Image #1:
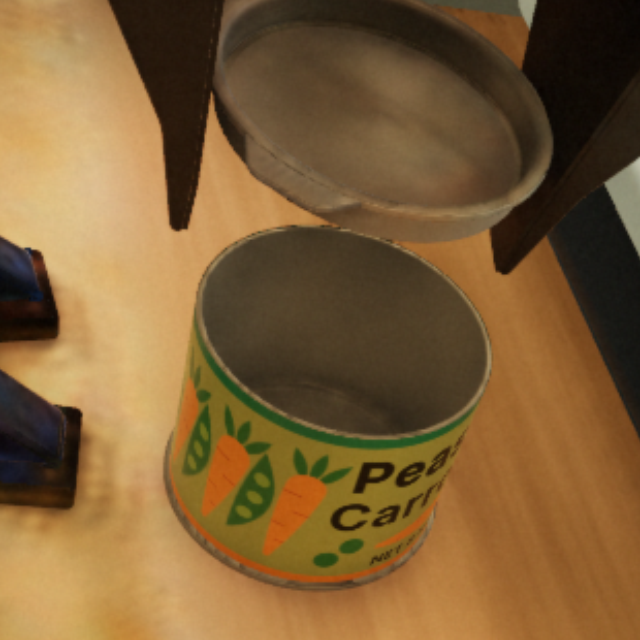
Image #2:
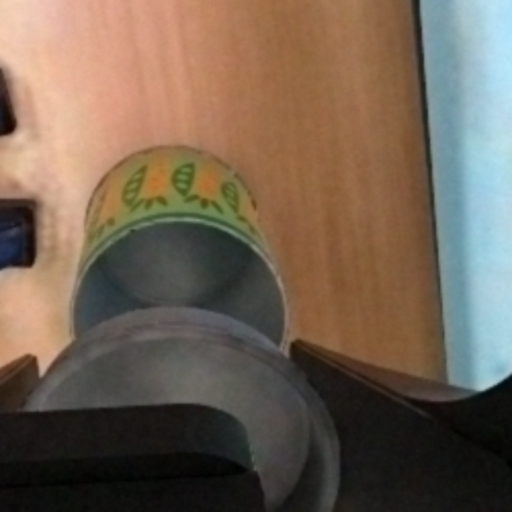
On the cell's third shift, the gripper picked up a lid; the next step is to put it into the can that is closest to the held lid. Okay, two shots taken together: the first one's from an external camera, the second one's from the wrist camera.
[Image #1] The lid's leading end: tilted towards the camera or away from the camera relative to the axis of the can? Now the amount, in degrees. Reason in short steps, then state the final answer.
If it were straight, the lid would be seen about 56° from end-on
It's seen about 53° from end-on
Its back end leans 56 - 53 = 3° towards the camera, so its leading end points away from the camera
Answer: Away, 3°
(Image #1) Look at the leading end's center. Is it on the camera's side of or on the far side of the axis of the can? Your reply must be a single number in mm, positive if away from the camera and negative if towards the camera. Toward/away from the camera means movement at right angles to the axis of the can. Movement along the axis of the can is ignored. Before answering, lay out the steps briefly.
Image #1: leading end at [375, 130], can at [350, 325]
Image #2: leading end at [170, 431], can at [178, 320]
Let g be the gap along the axis, d the offset away from image #1's camera, and s the offset to the right in image #1
s ≈ -5.8 mm
In image #1 it looks 36.6 mm out along the axis: 0.73 g + 0.68 d + 0.01 s = 36.6
In image #2 it looks 20.3 mm out along the axis: 0.58 g - 0.77 d + 0.27 s = 20.3
Solving: g = 45.1 mm, d = 5.5 mm
Answer: 5.5
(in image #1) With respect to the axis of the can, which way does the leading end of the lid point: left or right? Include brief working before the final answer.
Leading end at [375, 130]
10 mm back along its center line: [388, 87]
If it were straight, that would be at [387, 85]
The difference has a component of 1.7 px right
At about 5.64 px/mm, that's 1.7 / 5.64 = 0.3 mm
Its back end leans asin(0.3 / 10) = 2° that way, so its leading end points left
Answer: Left
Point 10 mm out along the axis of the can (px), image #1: [360, 291]
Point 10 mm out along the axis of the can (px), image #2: [180, 345]
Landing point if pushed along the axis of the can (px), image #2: [164, 298]
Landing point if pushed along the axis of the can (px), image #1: [328, 300]
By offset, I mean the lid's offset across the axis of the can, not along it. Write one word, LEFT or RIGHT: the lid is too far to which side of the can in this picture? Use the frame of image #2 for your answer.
LEFT
